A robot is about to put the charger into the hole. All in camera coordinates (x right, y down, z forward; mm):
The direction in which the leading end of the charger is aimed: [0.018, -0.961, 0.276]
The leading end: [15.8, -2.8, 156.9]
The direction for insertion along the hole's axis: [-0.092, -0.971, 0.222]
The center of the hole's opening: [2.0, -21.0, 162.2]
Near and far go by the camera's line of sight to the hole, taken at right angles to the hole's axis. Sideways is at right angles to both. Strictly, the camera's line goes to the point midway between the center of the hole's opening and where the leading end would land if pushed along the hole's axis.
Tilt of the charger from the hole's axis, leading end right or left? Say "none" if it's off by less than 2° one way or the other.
right
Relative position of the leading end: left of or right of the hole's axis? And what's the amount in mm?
12 mm right
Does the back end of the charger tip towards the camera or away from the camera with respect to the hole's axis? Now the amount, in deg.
3.7° towards
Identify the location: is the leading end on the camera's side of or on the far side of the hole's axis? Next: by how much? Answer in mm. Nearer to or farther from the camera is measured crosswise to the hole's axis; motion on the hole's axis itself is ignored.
0 mm
